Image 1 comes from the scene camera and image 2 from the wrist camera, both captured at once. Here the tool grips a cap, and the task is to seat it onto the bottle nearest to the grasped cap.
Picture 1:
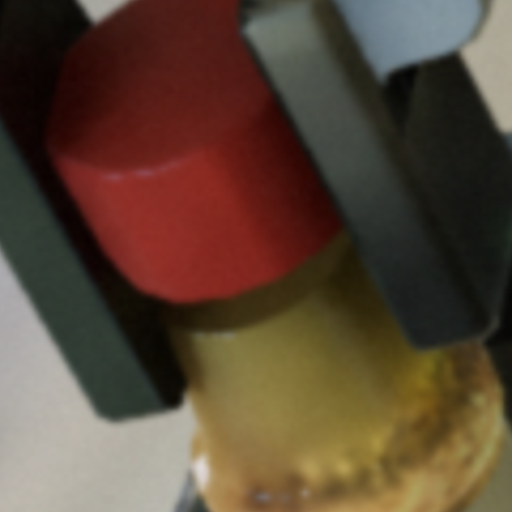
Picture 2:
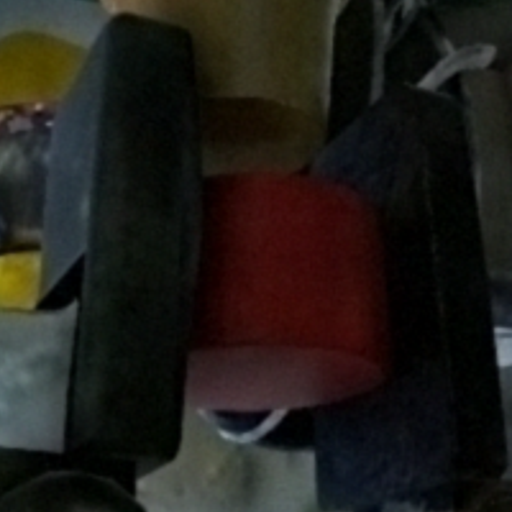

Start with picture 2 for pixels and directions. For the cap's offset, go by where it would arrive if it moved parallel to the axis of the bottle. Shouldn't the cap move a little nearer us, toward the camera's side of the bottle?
Yes
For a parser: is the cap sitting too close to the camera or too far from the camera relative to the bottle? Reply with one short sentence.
It is too far from the camera.
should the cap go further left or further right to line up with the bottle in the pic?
further left
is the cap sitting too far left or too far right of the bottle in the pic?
too far right
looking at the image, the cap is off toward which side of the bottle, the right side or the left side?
the right side
